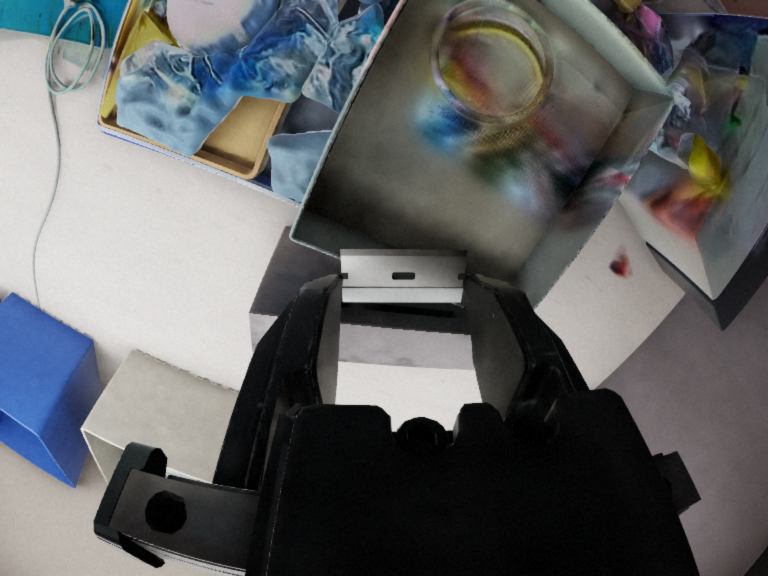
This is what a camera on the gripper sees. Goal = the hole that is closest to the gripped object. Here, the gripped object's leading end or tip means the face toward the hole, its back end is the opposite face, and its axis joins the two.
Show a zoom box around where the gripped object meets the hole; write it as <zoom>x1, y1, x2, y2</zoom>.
<zoom>260, 160, 520, 420</zoom>
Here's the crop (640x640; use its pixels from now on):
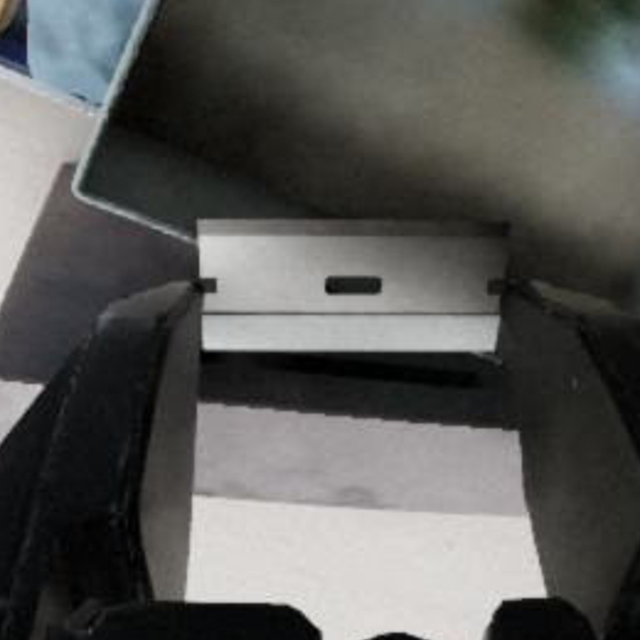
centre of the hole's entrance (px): (343, 367)
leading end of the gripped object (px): (350, 350)
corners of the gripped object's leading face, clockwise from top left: (204, 347), (492, 348), (493, 352), (203, 352)
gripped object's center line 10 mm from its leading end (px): (353, 286)
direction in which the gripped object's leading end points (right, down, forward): [-0.01, 0.84, 0.55]
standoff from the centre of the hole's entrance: 7 mm
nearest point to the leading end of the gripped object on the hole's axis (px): (354, 328)
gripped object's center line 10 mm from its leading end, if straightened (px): (366, 288)
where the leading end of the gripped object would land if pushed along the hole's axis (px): (339, 390)

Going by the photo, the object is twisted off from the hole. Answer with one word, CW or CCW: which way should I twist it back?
CCW

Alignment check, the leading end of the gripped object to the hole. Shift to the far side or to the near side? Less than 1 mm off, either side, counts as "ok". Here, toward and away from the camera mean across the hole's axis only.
far side

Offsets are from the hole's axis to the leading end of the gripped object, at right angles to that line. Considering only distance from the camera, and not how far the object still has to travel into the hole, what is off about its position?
It is too close to the camera
